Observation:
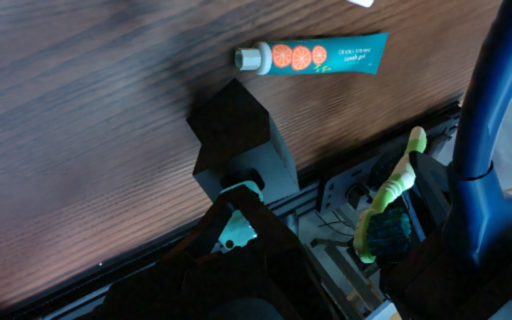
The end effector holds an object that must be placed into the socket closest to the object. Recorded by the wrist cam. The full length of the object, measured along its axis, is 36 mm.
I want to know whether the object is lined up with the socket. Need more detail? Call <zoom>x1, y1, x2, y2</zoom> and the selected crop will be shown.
<zoom>190, 150, 300, 260</zoom>
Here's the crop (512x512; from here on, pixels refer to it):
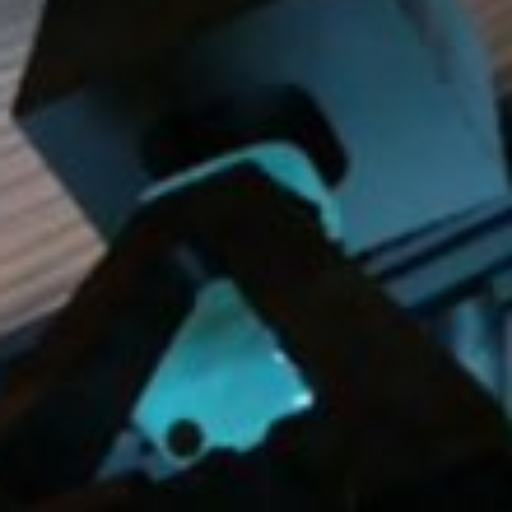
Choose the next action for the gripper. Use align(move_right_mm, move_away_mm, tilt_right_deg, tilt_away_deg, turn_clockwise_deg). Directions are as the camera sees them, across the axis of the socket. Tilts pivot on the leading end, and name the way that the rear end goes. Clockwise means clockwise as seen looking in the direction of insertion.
align(0.2, -4.7, -1, 0, 0)
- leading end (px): [241, 199]
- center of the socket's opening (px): [246, 160]
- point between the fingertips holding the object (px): [254, 259]
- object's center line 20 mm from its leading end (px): [235, 306]
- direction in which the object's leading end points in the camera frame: [0.00, -0.52, 0.86]
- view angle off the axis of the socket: 36°
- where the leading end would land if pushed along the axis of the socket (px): [242, 190]
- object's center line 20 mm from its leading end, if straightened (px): [233, 306]
